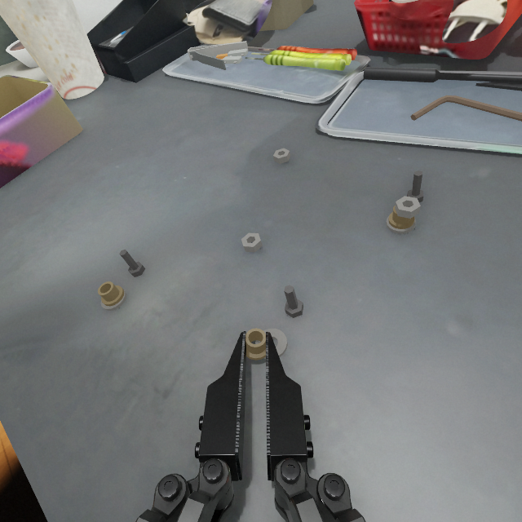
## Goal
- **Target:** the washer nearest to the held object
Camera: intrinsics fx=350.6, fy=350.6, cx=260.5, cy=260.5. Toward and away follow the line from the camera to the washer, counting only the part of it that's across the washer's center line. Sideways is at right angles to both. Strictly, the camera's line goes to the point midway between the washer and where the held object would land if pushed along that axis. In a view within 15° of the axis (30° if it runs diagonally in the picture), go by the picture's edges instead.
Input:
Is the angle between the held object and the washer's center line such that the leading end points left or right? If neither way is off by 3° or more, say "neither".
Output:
Left
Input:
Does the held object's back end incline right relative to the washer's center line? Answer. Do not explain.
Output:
Yes
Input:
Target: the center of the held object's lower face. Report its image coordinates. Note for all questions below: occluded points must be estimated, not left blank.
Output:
(256,346)
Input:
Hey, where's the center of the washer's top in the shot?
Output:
(270,342)
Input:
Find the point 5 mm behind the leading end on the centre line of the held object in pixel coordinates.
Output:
(256,341)
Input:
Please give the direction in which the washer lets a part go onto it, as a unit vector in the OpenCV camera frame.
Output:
[0.22, 0.63, 0.75]
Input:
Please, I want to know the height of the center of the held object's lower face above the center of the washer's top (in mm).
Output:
2.0
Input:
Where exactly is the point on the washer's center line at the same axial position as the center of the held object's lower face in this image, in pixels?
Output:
(270,341)
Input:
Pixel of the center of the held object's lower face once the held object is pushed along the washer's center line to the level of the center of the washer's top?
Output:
(257,348)
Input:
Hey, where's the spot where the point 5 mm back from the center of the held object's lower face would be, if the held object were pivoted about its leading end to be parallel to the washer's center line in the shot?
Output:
(254,342)
